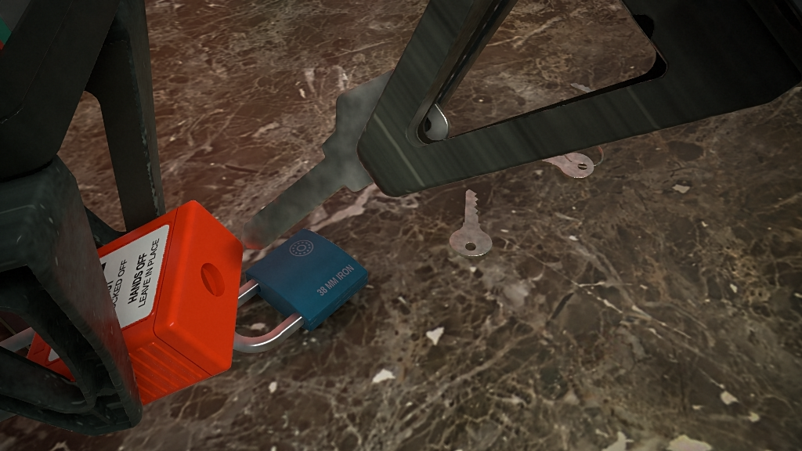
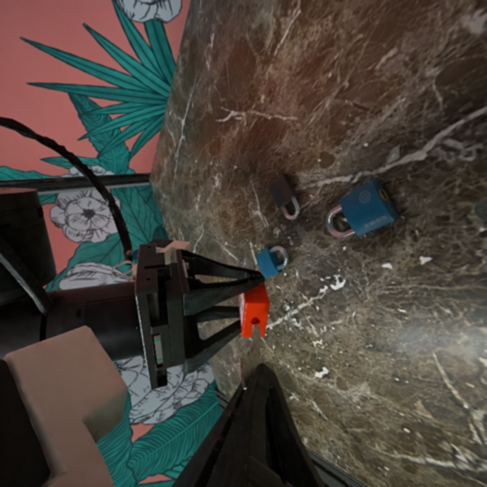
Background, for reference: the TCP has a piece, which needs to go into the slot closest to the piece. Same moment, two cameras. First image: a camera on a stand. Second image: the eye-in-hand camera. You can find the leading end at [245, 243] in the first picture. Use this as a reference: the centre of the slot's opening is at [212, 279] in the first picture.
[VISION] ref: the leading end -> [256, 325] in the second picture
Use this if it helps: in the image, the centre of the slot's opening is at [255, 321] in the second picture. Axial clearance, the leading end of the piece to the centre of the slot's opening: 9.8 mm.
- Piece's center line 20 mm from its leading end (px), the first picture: [307, 193]
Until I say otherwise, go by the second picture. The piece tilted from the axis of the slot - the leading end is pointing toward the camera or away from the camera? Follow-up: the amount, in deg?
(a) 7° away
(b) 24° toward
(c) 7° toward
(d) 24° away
a
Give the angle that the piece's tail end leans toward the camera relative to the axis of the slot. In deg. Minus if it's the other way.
7
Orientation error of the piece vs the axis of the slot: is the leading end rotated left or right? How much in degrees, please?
9° right
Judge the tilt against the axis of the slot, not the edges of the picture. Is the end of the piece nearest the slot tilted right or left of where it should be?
right
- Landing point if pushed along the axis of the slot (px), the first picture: [212, 259]
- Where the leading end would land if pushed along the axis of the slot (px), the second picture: [255, 316]
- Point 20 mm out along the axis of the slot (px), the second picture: [259, 341]
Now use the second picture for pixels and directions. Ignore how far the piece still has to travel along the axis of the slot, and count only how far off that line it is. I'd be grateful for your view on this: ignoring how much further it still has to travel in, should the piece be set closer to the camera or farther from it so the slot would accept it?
farther
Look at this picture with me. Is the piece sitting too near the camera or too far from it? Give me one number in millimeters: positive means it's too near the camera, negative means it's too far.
+5.6 mm
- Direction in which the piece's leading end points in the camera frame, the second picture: [0.09, -0.36, 0.93]
